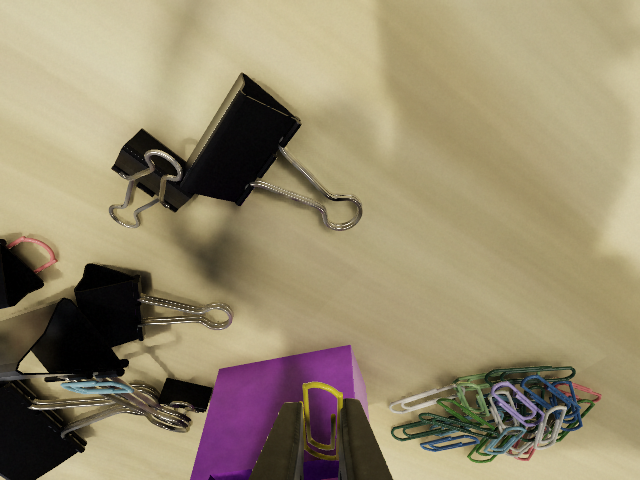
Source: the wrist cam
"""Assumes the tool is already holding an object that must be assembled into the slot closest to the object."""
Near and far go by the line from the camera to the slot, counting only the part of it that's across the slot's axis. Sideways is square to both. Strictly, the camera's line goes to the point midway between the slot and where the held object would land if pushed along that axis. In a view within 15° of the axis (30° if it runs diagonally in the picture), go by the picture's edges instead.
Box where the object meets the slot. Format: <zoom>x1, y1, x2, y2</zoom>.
<zoom>230, 320, 390, 480</zoom>
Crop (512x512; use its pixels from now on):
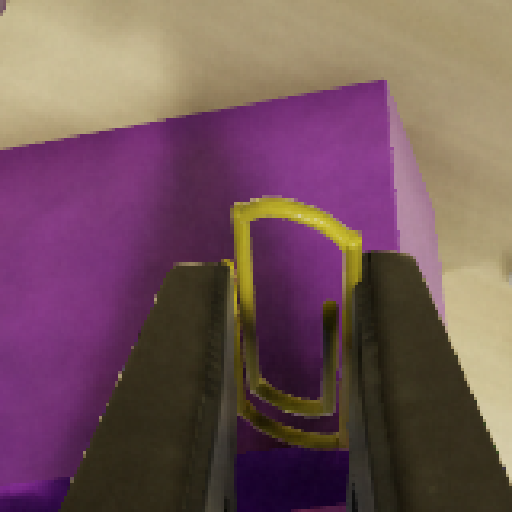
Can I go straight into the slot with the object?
Not yet. Swing the object's back end 10° to the left and 12° away from the viewer, pivoting on its leading end. Twist it 17° anticlockwise, as seen from its back end. Move the object 3.3 mm to the left. Then push it straight in.
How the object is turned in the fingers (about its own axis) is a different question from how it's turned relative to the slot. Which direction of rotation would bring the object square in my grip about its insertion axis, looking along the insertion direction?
Counterclockwise
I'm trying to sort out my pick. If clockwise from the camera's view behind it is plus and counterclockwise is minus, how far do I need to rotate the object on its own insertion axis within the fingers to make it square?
-17°
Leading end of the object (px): (292,439)
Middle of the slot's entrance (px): (273,480)
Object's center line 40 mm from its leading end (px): (286,212)
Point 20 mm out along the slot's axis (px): (204,369)
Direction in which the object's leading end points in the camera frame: [0.01, 0.77, 0.64]
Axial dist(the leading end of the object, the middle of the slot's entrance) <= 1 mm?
Yes
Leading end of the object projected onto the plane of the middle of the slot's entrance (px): (295,444)
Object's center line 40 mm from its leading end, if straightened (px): (143,184)
